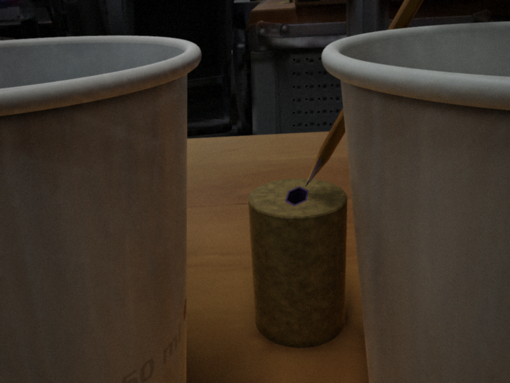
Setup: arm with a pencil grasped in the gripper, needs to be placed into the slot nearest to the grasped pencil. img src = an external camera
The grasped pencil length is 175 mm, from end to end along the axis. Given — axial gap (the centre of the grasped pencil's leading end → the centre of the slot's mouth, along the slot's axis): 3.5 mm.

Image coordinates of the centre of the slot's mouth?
(297, 195)
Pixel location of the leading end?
(305, 186)
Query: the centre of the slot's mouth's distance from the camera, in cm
18.0 cm
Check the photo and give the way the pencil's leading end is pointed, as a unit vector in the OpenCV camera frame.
[-0.35, 0.71, 0.62]
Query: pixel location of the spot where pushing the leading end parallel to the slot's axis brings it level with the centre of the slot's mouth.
(305, 195)
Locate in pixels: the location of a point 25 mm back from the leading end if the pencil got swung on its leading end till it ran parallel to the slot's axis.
(304, 116)
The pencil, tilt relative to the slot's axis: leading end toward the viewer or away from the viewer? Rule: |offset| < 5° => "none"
Away
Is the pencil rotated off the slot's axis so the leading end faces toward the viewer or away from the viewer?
Away
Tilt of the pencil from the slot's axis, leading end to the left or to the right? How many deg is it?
25° left
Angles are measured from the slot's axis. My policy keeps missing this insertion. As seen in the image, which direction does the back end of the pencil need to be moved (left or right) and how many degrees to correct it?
Left, 25 degrees
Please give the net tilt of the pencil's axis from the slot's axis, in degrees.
30
